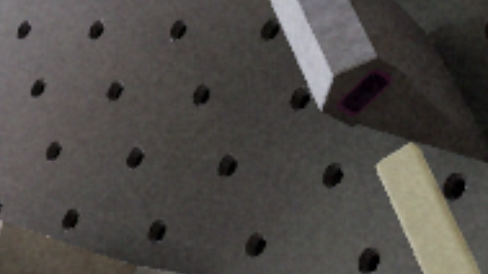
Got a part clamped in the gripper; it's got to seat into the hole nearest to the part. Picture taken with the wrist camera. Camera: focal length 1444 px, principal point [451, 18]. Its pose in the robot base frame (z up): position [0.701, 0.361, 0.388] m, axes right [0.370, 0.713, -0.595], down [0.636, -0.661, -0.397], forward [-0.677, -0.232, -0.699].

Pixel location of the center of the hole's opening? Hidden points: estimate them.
[364, 92]

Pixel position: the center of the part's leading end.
[397, 156]

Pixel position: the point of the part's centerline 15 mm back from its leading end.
[427, 220]

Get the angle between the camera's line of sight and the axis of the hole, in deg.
48

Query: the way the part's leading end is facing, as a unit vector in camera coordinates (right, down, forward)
[-0.35, -0.63, 0.69]

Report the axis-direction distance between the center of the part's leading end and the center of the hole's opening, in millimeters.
21.2

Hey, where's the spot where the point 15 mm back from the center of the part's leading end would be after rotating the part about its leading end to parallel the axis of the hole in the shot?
[428, 220]

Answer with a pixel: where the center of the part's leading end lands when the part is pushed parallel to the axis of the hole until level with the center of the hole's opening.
[357, 75]

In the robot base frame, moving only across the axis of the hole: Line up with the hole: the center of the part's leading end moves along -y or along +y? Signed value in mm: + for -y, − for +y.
2.4

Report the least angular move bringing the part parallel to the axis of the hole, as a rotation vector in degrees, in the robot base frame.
[0, 1, 0]

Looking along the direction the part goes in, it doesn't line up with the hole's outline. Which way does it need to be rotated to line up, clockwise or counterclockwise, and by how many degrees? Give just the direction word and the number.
counterclockwise 15

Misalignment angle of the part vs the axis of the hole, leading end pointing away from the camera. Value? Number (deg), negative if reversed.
1

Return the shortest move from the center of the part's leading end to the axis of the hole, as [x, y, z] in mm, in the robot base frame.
[0.0, -2.4, -4.7]

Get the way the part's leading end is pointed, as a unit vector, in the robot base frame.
[-1.00, 0.00, -0.02]

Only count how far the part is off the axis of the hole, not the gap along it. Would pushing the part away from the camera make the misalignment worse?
No

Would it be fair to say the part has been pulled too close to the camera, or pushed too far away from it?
pulled

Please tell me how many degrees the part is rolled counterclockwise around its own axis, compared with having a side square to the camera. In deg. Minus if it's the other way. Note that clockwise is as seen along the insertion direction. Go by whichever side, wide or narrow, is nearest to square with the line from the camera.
11
